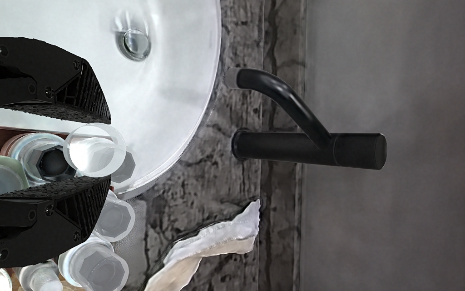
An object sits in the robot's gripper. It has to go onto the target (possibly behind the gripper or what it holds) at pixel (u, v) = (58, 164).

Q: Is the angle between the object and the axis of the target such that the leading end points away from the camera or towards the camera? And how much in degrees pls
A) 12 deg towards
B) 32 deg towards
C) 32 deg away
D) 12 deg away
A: D

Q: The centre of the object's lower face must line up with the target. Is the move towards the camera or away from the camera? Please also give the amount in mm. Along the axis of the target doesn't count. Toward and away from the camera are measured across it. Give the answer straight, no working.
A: Towards, 13 mm

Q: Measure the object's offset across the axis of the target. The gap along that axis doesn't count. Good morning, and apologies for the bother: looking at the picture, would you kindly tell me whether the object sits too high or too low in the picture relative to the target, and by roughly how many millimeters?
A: Too high, by 14 mm

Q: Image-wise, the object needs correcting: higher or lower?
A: Lower

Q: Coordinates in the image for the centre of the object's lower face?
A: [89, 149]

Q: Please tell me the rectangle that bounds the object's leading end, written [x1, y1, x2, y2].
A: [63, 126, 114, 172]

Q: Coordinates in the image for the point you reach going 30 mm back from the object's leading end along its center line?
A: [96, 149]

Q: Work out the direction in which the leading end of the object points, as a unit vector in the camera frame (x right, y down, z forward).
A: [-0.54, 0.00, 0.84]

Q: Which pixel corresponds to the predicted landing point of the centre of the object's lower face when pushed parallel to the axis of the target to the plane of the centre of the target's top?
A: [83, 148]
